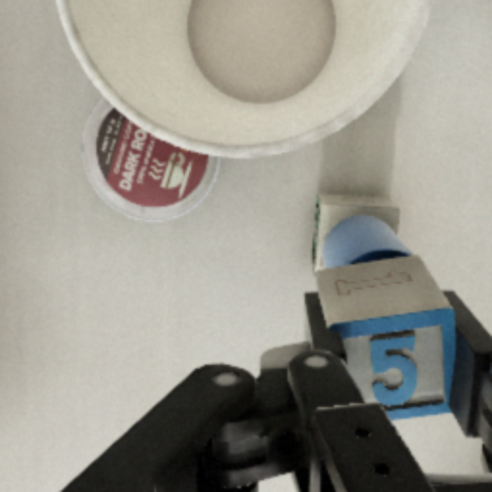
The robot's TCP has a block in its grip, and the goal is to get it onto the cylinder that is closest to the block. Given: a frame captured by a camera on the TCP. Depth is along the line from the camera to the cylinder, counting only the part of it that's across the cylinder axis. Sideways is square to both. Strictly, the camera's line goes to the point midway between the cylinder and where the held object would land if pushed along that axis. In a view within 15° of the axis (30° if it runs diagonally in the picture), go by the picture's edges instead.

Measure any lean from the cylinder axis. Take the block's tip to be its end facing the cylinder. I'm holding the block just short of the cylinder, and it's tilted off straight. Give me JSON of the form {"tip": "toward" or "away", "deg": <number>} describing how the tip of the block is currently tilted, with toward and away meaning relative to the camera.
{"tip": "toward", "deg": 11}

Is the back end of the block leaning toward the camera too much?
No

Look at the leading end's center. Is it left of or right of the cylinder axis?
Left

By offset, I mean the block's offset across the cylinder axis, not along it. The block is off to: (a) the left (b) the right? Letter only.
a

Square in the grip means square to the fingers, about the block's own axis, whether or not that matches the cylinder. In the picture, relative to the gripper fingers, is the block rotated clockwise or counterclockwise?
It's rotated counterclockwise.

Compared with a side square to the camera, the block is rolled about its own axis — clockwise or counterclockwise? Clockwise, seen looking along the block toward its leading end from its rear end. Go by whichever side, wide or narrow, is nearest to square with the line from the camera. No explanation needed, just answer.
Clockwise

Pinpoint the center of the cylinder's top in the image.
(384, 298)

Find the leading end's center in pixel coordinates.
(371, 309)

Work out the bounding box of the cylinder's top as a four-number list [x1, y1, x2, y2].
[334, 249, 435, 344]

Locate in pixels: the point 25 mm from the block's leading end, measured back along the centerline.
(390, 357)

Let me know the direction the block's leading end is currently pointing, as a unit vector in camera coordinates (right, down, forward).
[0.02, -0.38, 0.92]

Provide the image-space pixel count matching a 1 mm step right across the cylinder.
3.5

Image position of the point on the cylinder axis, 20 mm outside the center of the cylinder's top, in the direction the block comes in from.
(396, 321)

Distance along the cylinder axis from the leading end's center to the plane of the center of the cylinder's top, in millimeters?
5.2 mm

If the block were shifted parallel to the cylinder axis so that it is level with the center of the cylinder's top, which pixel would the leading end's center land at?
(369, 303)

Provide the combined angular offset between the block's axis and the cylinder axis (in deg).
11°
